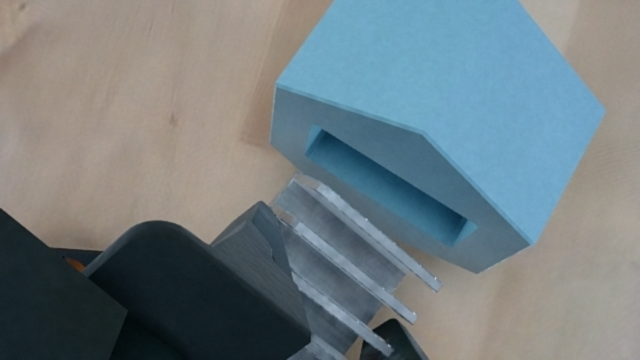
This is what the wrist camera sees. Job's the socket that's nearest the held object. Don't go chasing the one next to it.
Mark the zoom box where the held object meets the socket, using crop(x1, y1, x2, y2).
crop(200, 70, 480, 350)
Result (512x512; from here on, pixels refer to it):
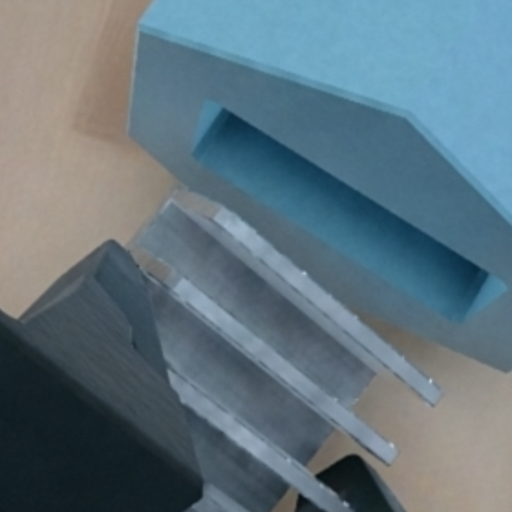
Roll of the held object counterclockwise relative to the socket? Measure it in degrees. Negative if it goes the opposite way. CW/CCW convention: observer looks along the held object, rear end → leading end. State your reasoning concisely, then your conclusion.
Across its leading end, its midline runs from [198, 192] to [411, 373]
Matched to the socket, that would run from [187, 192] to [433, 383]
So it's rolled about 26° clockwise
Final answer: -26
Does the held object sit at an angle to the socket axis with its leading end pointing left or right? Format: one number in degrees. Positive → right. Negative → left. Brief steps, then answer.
Leading end at [309, 287]
20 mm back along its center line: [218, 404]
If it were straight, that would be at [231, 411]
The difference has a component of 15.4 px left
At about 7.57 px/mm, that's 15.4 / 7.57 = 2.0 mm
Its rear end leans asin(2.0 / 20) = 6° that way, so its leading end points right
Final answer: +6
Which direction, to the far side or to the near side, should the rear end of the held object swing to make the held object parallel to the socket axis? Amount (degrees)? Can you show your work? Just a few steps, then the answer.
If it were straight, the held object would be seen about 74° from end-on
It's seen about 85° from end-on
Its rear end leans 85 - 74 = 11° to the far side, so its leading end points to the near side
Final answer: 11° to the near side
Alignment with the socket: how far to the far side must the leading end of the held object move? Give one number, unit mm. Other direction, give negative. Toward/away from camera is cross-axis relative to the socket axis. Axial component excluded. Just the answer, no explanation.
-12.5
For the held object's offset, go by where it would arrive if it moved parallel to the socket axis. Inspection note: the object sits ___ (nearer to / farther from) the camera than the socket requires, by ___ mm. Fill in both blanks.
Farther from, 12.5 mm
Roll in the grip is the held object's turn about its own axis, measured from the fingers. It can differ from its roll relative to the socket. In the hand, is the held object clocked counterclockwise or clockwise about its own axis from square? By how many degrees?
1° clockwise
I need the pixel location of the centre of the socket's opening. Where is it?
[339, 217]
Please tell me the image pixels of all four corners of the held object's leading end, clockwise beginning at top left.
[172, 181], [227, 206], [450, 396], [375, 353]
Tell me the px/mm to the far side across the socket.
2.6
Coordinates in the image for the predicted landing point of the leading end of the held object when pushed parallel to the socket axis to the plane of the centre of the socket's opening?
[332, 249]
